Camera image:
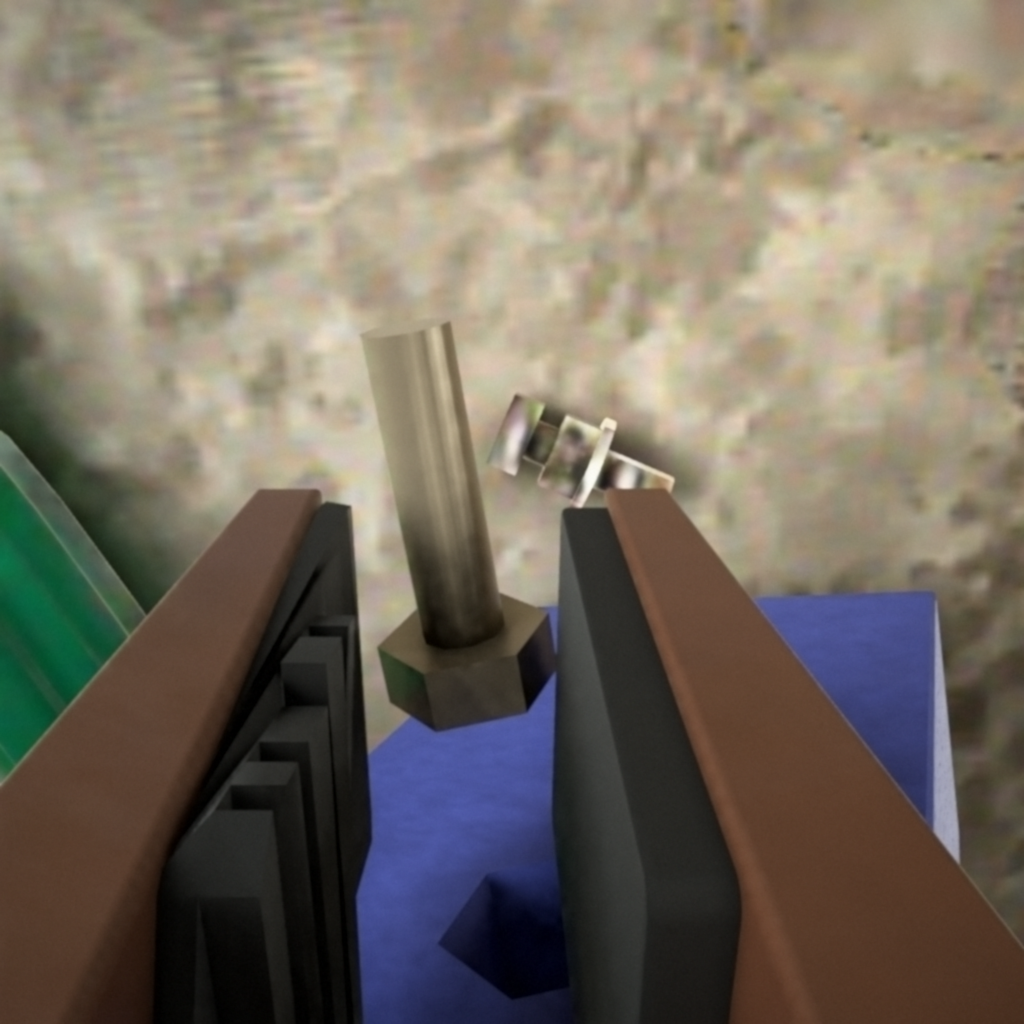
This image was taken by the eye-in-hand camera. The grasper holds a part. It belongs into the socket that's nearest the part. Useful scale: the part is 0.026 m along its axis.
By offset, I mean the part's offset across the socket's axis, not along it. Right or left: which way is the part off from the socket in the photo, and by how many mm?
Left, 2.8 mm

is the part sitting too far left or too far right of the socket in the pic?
too far left

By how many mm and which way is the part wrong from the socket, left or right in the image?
2.8 mm left

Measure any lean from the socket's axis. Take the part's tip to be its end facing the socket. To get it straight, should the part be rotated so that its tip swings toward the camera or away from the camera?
Toward the camera

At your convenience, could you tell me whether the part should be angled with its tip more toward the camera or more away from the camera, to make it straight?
Toward
